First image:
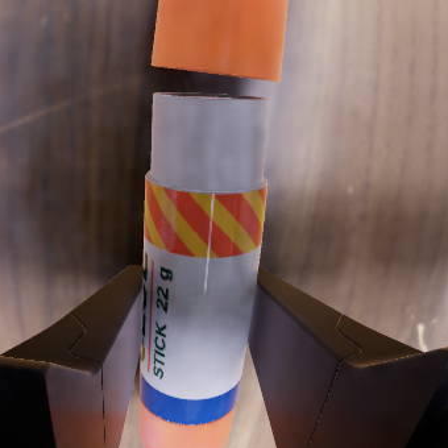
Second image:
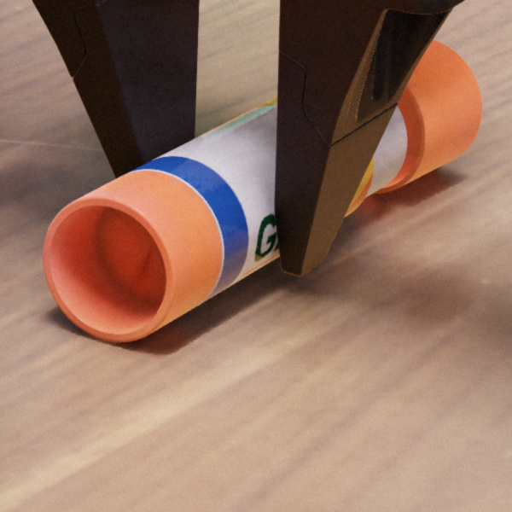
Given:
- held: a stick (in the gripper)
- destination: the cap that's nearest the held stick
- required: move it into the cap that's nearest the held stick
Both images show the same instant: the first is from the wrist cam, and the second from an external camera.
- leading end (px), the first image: (210, 95)
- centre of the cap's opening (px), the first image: (215, 73)
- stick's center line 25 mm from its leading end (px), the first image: (204, 208)
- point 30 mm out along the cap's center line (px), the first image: (197, 208)
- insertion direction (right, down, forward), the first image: [0.11, -0.97, -0.20]
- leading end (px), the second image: (352, 133)
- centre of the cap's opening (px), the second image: (366, 127)
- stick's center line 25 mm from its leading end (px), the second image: (294, 165)
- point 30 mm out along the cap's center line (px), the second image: (286, 163)
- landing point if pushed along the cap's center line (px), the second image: (364, 128)
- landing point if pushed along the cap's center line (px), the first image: (213, 72)
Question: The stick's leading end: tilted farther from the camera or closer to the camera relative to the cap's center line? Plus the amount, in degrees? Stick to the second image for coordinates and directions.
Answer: 4.1° farther
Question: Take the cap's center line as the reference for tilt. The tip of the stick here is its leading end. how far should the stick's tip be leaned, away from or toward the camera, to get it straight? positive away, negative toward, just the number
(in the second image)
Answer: -4.1°
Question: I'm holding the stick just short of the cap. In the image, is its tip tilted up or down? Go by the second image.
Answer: Up
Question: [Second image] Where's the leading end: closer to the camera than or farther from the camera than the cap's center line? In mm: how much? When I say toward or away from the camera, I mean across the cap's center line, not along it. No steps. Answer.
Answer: 0.4 mm farther
